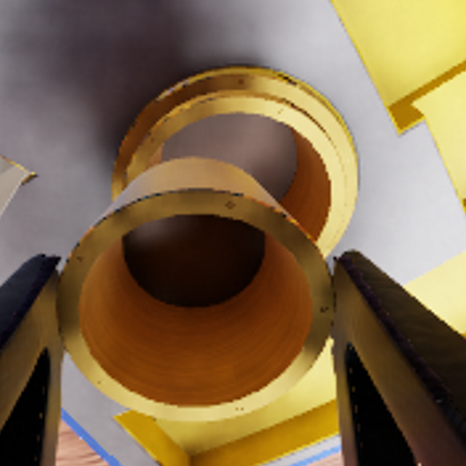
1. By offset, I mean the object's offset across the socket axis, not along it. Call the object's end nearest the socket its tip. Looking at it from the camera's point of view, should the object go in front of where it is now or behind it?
behind

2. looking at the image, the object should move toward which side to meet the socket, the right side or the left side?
the right side

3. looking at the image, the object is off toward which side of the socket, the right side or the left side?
the left side

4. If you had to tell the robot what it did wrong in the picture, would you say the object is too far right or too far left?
I'd say it's too far left.

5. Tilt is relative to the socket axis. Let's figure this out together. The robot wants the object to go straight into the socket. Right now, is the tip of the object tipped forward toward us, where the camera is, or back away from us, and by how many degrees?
Back away from us, 5 degrees.

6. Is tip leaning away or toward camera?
away
